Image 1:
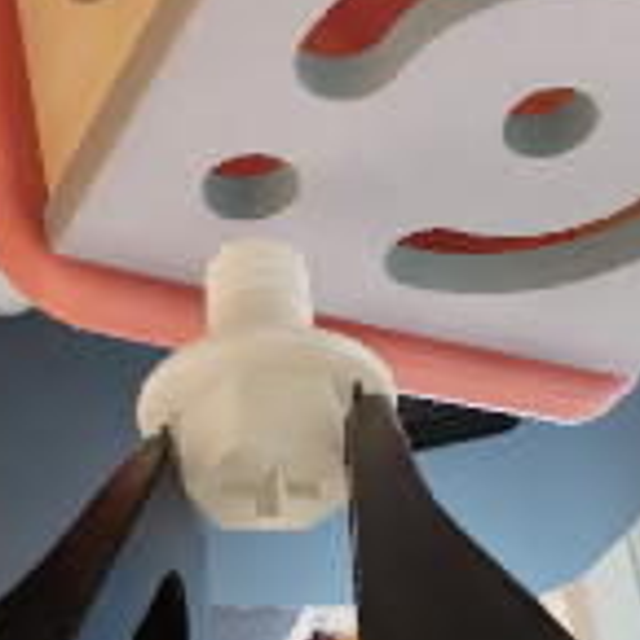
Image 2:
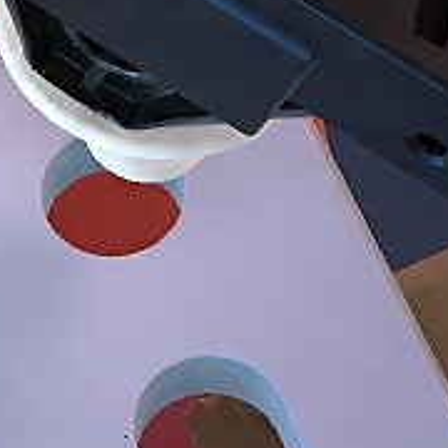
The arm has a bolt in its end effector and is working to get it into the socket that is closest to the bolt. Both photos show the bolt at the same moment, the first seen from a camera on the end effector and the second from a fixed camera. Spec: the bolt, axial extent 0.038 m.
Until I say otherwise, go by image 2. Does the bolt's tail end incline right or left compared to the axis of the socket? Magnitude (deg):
right, 5°

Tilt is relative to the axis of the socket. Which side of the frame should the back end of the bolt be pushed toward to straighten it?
Left

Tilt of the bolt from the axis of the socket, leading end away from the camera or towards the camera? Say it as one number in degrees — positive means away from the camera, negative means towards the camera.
2

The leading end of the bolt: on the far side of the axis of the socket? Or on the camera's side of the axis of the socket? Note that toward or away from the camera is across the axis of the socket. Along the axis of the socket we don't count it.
camera's side
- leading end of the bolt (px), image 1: (257, 262)
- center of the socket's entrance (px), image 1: (250, 188)
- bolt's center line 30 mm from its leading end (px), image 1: (271, 434)
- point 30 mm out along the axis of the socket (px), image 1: (270, 349)
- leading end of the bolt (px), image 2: (146, 132)
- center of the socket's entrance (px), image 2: (112, 192)
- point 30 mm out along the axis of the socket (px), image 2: (102, 51)
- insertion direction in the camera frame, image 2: [0.09, 0.48, 0.87]
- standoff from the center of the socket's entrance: 18 mm
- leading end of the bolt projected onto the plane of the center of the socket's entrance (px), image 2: (150, 214)
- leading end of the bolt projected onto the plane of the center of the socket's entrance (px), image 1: (246, 167)
